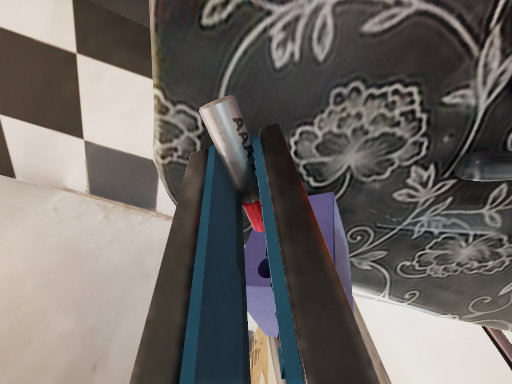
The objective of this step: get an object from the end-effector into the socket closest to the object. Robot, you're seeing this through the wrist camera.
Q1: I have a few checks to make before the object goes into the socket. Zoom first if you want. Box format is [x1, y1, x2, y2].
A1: [180, 70, 400, 290]
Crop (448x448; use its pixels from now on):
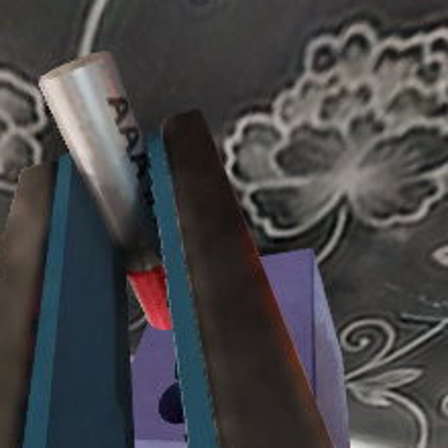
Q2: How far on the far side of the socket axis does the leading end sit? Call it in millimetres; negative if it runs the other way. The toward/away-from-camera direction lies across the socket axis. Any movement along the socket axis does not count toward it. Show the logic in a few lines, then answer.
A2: Leading end at (177,315), socket at (182,400)
Gap along the axis ≈ 21.9 mm
Pushed straight in, it lands at (216,393)
Its miss has a component of 10.8 px closer to the camera
Scale that way ≈ 3.76 px/mm
Offset = 10.8 / 3.76 = 2.9 mm
Final answer: -2.9
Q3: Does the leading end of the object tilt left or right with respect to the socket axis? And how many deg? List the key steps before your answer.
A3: Leading end at (177,315)
30 mm back along its center line: (114,163)
If it were straight, that would be at (102,166)
The difference has a component of 11.0 px right
At about 6.79 px/mm, that's 11.0 / 6.79 = 1.6 mm
Its back end leans asin(1.6 / 30) = 3° that way, so its leading end points left
Final answer: 3 degrees left
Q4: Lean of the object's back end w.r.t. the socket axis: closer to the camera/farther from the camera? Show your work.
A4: If it were straight, the object would be seen about 54° from end-on
It's seen about 52° from end-on
Its back end leans 54 - 52 = 2° closer to the camera, so its leading end points farther from the camera
Final answer: closer
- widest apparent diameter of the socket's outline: 52 px
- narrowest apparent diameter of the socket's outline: 40 px
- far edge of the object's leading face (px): (168,300)
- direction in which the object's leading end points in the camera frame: [0.33, 0.81, 0.48]
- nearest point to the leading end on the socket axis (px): (139,324)
